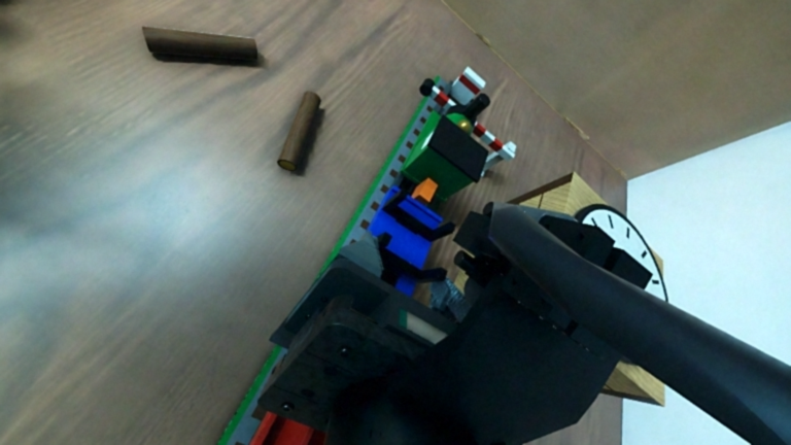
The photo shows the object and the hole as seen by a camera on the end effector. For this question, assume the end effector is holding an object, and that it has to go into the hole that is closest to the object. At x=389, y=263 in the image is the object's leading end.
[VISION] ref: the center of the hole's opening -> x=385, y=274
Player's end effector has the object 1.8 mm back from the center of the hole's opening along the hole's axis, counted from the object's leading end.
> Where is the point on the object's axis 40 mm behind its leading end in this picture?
x=413, y=257
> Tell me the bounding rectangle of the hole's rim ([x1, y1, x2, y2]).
[371, 262, 398, 286]
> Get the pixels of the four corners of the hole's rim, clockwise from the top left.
x=376, y=262, x=398, y=276, x=393, y=286, x=371, y=273
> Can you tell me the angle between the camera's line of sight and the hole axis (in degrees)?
25°
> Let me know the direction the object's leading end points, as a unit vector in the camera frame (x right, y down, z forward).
[-0.44, 0.24, 0.87]
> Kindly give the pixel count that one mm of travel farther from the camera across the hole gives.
1.1
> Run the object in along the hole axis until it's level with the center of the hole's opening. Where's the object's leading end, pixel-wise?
x=388, y=264
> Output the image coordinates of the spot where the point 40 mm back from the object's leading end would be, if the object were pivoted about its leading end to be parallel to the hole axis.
x=413, y=254
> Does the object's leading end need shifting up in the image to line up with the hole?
No
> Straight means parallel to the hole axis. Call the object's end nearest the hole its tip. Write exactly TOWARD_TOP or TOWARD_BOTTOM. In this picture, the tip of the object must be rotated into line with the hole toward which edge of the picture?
TOWARD_BOTTOM
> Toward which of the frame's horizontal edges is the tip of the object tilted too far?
Toward the top edge
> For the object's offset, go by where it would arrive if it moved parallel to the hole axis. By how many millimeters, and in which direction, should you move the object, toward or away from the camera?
5.4 mm toward the camera
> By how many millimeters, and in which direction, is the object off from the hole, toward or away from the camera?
5.4 mm away from the camera
